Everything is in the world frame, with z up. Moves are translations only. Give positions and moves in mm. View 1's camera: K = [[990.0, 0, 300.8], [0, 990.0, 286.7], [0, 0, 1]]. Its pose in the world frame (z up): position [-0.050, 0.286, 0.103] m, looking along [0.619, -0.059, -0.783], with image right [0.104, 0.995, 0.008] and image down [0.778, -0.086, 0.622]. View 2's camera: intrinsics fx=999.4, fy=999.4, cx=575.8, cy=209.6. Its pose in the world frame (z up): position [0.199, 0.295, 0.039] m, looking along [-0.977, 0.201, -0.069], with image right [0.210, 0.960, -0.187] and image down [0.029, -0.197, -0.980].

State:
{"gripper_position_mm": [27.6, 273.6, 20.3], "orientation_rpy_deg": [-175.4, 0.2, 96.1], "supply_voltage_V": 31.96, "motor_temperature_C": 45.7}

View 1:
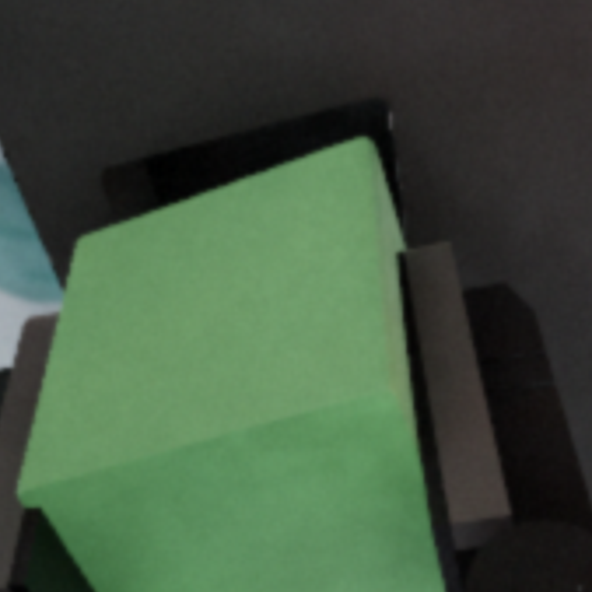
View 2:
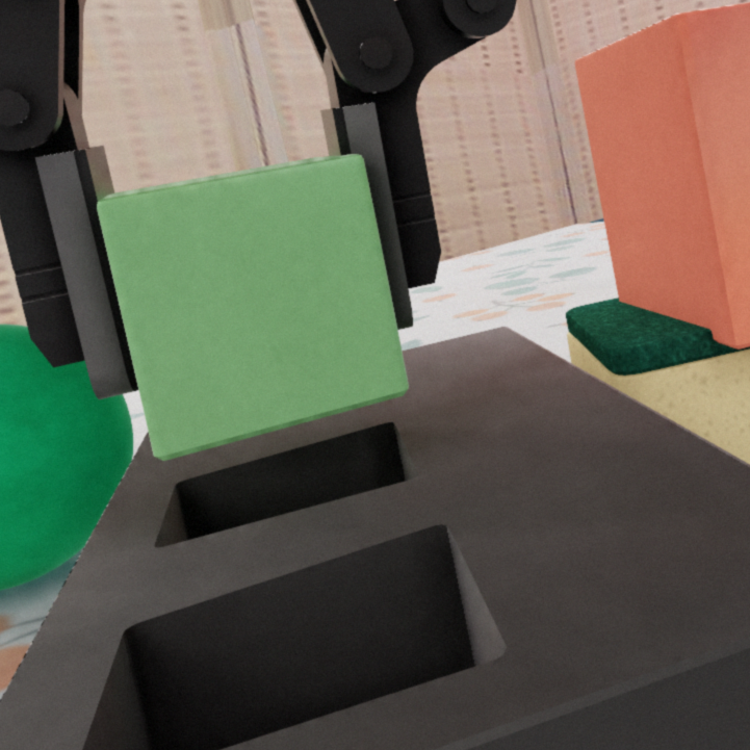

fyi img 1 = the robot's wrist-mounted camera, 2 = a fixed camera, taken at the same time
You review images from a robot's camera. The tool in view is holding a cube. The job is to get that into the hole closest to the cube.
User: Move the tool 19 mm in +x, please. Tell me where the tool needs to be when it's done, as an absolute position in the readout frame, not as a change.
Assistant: [46.6, 273.6, 20.3]
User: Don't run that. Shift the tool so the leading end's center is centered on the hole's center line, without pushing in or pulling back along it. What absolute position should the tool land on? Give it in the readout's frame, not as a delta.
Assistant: [29.4, 273.6, 20.3]
